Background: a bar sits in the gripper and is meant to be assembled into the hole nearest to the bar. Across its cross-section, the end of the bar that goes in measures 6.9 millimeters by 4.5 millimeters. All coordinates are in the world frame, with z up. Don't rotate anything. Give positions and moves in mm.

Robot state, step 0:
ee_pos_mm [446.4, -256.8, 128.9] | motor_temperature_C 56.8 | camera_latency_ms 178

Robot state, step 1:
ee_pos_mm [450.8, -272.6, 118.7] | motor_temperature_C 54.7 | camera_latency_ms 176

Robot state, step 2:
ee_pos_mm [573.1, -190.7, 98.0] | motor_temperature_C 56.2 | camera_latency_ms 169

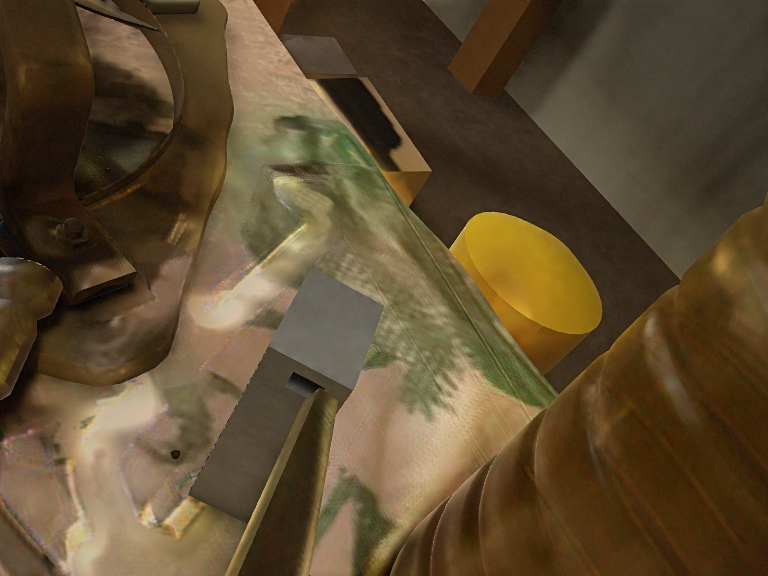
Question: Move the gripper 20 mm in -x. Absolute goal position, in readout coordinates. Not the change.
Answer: [553.1, -190.7, 98.0]

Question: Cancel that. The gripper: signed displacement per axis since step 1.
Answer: [122.3, 81.9, -20.7]

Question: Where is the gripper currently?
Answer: [573.1, -190.7, 98.0]
